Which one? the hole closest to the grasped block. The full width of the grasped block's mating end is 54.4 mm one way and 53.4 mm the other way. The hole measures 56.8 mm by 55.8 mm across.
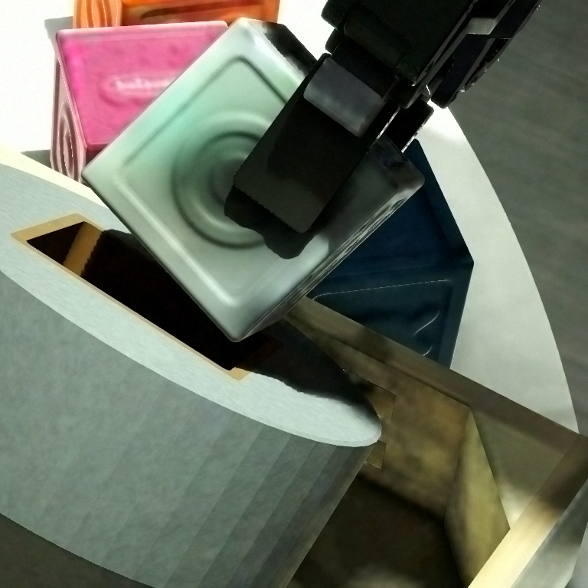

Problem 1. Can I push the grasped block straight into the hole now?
No. Swing the grasped block's rear end 15 degrees left, pivoting on its leading end. Then slide it straight in.
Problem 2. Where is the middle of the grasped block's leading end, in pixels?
(179, 252)
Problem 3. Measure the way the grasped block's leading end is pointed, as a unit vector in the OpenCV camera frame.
[-0.72, 0.67, 0.18]
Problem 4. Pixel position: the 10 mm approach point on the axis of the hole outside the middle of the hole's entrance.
(173, 257)
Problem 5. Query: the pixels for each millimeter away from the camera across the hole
0.9
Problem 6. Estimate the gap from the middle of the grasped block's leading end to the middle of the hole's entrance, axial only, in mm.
12 mm
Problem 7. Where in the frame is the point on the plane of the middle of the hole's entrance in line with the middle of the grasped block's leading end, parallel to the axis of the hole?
(155, 293)
